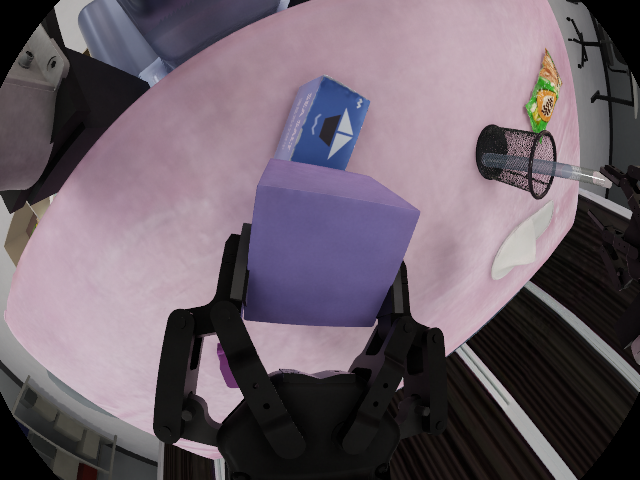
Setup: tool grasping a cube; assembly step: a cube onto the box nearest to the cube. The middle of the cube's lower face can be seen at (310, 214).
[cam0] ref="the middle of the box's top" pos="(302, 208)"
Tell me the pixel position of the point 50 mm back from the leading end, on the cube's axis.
(319, 250)

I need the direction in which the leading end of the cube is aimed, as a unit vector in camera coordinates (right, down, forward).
[-0.13, -0.45, 0.88]

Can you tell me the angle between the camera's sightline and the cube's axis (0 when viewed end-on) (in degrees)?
22°

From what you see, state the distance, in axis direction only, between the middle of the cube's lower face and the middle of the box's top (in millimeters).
25.5 mm

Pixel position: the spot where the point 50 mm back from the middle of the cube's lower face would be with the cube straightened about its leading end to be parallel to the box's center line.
(333, 245)

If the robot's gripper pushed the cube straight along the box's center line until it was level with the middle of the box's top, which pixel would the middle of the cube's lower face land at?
(302, 204)

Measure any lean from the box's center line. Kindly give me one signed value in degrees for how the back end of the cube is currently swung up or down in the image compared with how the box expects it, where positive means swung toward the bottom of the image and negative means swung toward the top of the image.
+2°

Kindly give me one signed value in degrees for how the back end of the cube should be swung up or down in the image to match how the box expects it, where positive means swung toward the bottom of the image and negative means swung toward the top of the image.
-2°

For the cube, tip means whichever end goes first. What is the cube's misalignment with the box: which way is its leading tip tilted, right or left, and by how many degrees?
Right, 8 degrees

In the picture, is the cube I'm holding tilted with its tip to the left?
No

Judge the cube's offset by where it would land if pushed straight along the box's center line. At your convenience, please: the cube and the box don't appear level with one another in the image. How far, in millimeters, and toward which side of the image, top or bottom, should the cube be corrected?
Toward the bottom, 2.9 mm

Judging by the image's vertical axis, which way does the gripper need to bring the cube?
Down

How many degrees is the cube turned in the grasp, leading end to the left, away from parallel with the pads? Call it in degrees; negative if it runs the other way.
0

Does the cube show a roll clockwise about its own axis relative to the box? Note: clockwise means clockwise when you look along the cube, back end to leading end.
no

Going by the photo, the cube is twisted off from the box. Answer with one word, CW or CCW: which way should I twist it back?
CW
